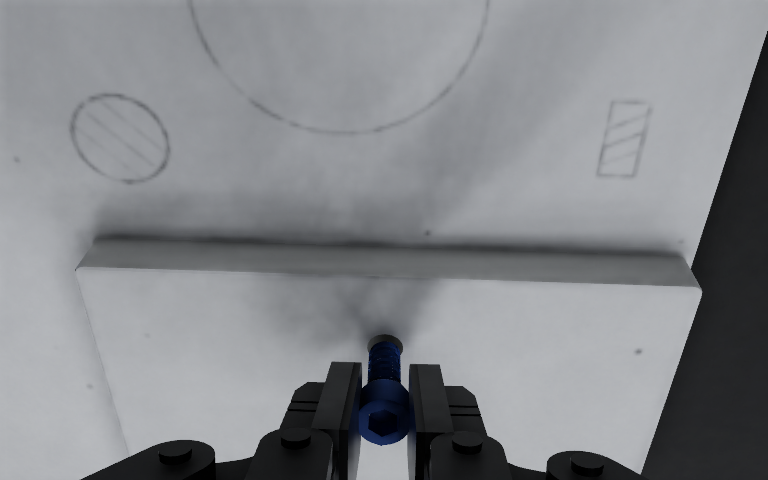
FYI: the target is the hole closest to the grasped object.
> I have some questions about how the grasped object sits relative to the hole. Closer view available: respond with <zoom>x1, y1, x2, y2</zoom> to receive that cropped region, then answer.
<zoom>300, 300, 480, 480</zoom>
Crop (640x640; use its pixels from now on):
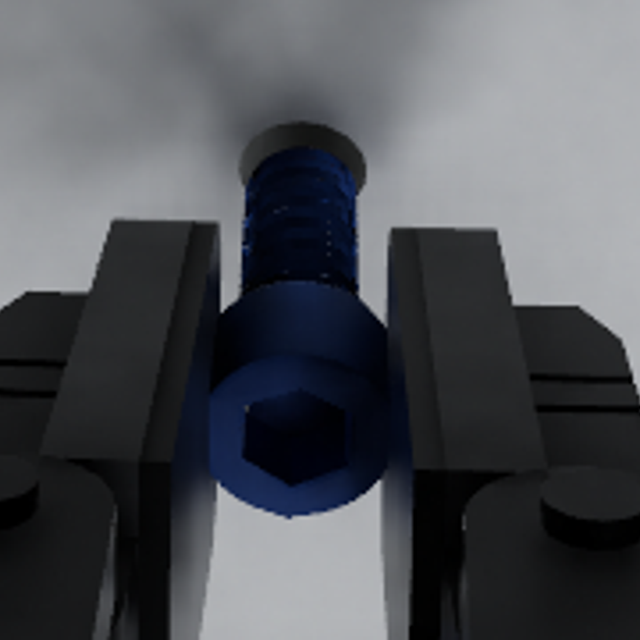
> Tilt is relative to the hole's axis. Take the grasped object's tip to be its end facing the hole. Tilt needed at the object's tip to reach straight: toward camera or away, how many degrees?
Toward, 11°
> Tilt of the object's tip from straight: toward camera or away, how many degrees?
Away, 11°
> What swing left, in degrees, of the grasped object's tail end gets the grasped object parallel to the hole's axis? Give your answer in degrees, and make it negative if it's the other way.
1
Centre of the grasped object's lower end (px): (301, 190)
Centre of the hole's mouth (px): (302, 171)
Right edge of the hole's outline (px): (365, 174)
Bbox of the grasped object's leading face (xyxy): [244, 141, 357, 237]
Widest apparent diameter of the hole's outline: 125 px
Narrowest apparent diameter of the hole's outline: 92 px
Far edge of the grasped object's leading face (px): (298, 237)
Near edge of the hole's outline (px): (305, 124)
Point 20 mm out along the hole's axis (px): (291, 382)
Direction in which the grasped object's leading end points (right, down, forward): [0.01, -0.39, 0.92]
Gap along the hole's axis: 1.9 mm
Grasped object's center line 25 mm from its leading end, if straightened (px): (286, 465)
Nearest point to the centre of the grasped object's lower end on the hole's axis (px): (301, 189)
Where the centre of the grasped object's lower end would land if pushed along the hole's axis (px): (302, 171)
